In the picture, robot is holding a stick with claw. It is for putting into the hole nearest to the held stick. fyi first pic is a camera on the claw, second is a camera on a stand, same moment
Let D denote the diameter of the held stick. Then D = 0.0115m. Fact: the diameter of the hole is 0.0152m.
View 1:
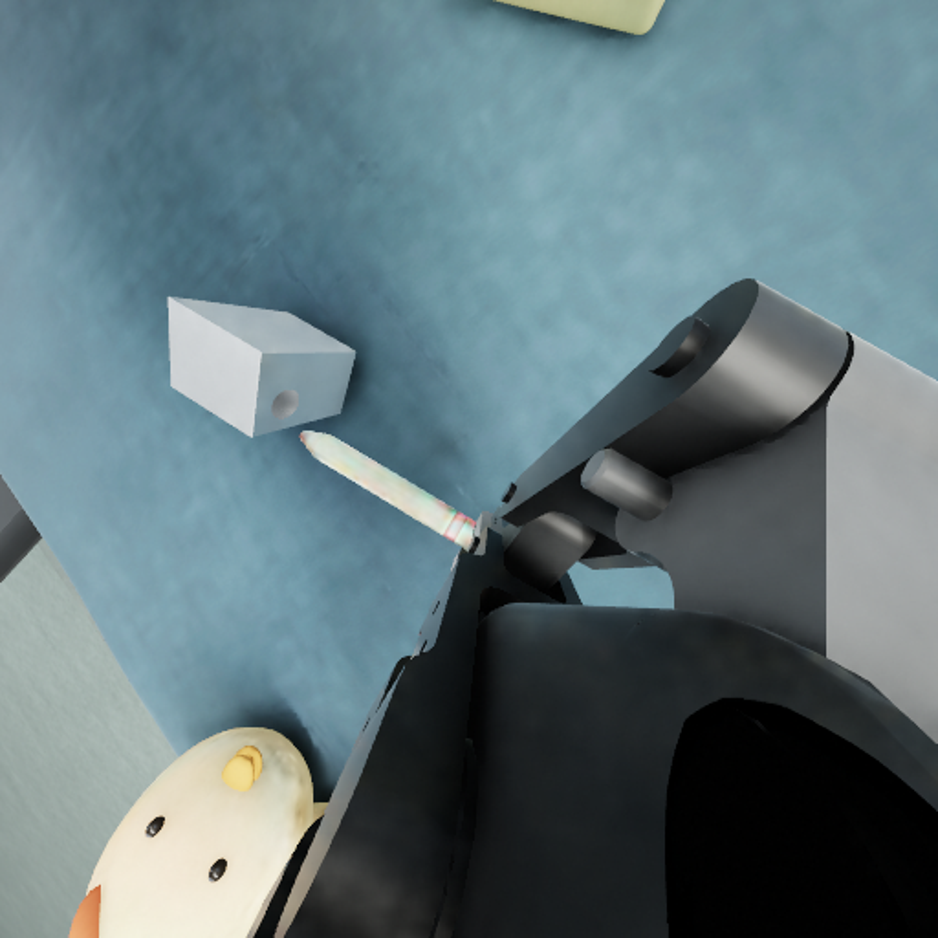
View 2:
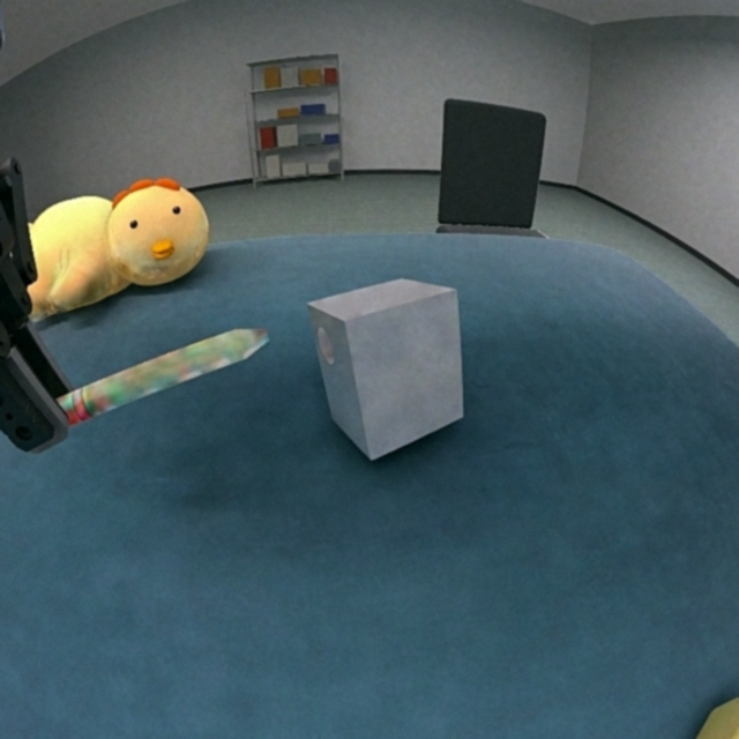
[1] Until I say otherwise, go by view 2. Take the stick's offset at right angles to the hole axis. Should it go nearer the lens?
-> No

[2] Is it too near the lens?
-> Yes

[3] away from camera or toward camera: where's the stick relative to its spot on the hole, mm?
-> toward camera, 2.5 mm

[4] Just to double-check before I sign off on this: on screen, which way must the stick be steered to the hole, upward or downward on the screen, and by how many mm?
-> Downward, 10.8 mm
